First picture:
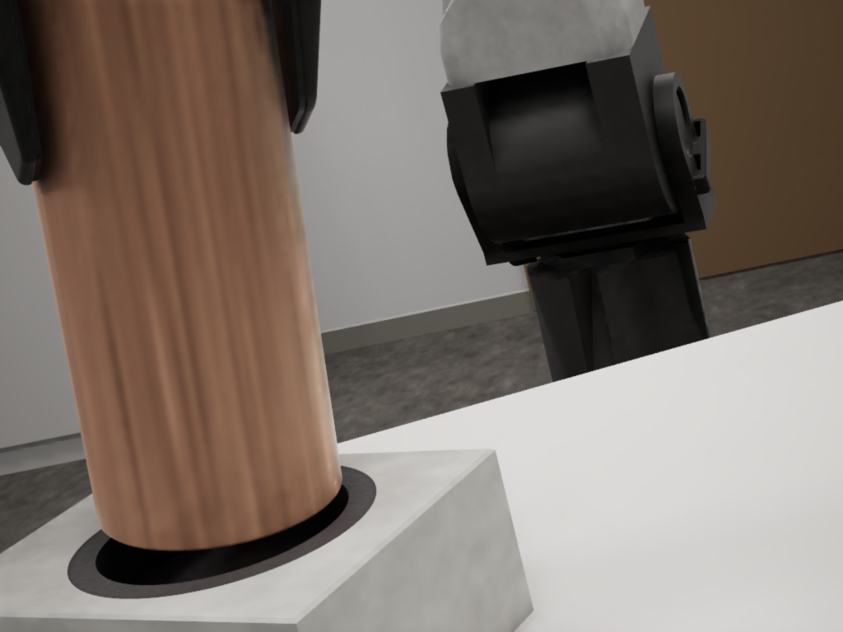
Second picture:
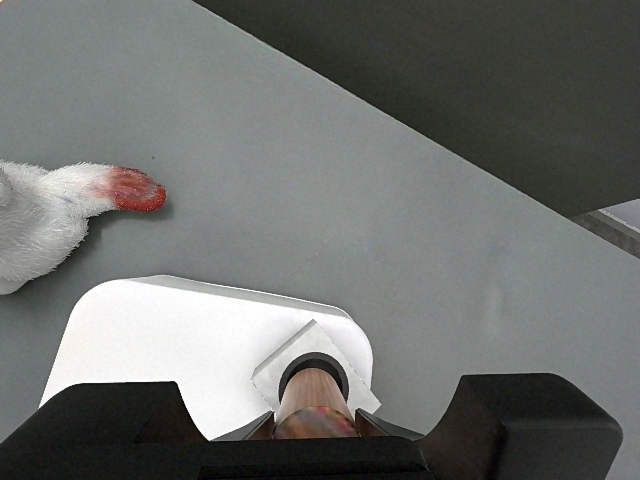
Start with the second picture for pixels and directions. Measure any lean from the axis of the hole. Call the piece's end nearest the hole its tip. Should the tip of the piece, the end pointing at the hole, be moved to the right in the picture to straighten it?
No

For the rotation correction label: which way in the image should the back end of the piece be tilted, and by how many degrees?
Right, 2.9°

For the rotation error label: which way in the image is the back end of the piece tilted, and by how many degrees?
Left, 2.9°

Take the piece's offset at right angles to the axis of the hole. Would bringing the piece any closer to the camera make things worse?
No

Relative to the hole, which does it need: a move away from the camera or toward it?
toward

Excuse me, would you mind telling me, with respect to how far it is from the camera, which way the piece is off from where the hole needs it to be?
Too far from the camera

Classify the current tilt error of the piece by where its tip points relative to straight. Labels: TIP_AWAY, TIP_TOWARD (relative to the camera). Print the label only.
TIP_AWAY

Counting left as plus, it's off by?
3.6 mm

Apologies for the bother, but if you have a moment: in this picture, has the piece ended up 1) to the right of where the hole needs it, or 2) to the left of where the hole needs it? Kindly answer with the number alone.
2
